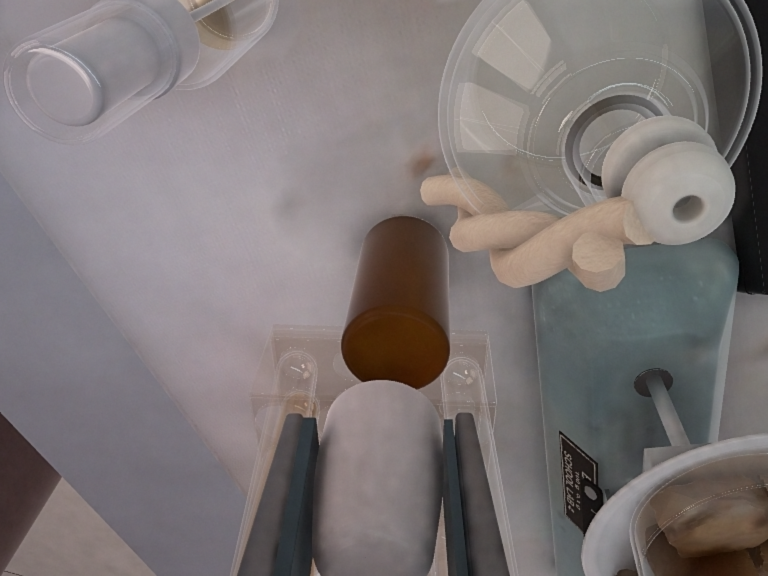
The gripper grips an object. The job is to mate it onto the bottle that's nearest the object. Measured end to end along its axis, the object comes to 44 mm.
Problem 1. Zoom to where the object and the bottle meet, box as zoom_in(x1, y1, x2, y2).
zoom_in(130, 126, 580, 576)
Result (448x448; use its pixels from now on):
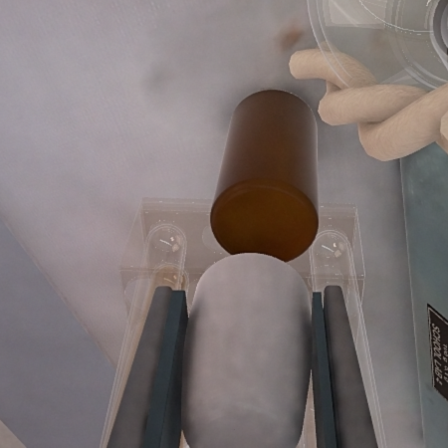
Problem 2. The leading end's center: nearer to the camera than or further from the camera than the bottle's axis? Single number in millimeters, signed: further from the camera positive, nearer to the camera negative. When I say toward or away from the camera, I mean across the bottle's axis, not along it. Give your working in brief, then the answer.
Leading end at x=252, y=300, bottle at x=264, y=229
Gap along the axis ≈ 25.2 mm
Pushed straight on, it lands at x=257, y=236
Its miss has a component of 8.0 px further from the camera
Scale that way ≈ 2.67 px/mm
Offset = 8.0 / 2.67 = 3.0 mm
=> 3.0
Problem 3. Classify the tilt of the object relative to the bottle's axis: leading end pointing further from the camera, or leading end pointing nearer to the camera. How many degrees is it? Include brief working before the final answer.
If it were straight, the object would be seen about 46° from end-on
It's seen about 38° from end-on
Its back end leans 46 - 38 = 8° nearer to the camera, so its leading end points further from the camera
=> 8° further
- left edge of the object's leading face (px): x=194, y=295
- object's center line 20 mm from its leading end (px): x=247, y=355
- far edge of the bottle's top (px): x=261, y=267
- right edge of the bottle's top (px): x=316, y=233
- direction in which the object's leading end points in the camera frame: [0.05, -0.42, 0.90]
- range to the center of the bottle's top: 17.9 cm
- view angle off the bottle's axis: 40°
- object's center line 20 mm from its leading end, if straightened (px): x=246, y=364
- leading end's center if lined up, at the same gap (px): x=259, y=292
